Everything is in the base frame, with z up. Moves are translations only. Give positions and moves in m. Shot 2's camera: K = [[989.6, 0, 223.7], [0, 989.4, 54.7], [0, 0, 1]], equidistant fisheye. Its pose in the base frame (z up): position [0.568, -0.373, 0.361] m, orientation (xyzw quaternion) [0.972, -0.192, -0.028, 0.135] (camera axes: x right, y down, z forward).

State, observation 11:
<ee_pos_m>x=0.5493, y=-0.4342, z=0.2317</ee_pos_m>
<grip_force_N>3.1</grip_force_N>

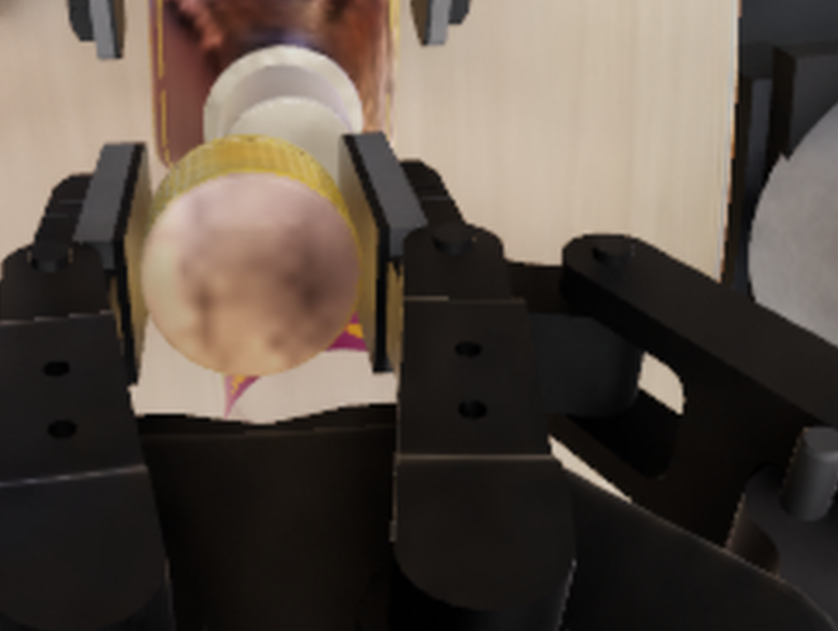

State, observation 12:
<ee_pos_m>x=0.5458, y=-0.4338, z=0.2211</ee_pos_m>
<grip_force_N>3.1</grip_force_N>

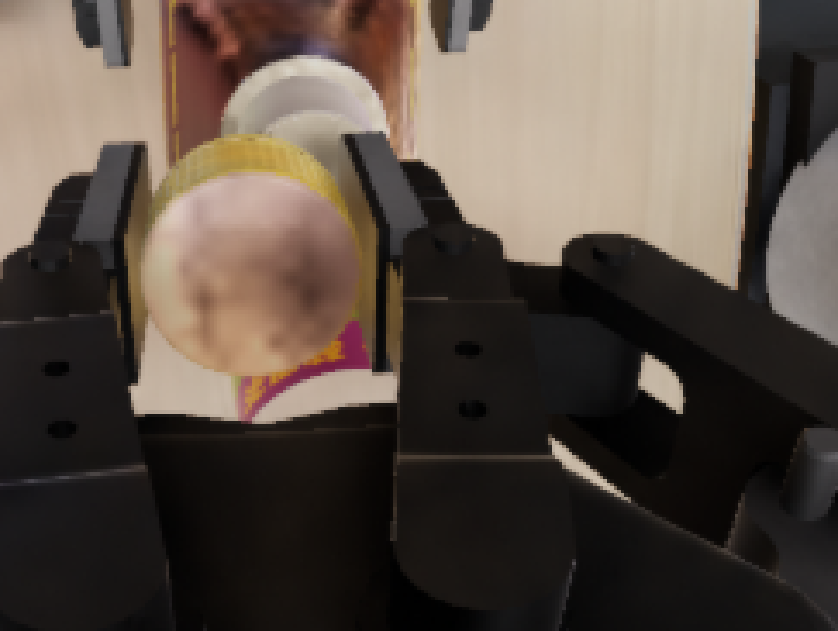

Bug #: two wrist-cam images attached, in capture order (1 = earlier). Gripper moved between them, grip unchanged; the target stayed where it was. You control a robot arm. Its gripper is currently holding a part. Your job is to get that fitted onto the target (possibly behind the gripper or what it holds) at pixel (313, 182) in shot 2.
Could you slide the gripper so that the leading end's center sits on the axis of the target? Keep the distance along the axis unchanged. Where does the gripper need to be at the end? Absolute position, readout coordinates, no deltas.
x=0.5577, y=-0.4343, z=0.2211
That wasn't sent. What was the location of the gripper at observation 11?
x=0.5493, y=-0.4342, z=0.2317
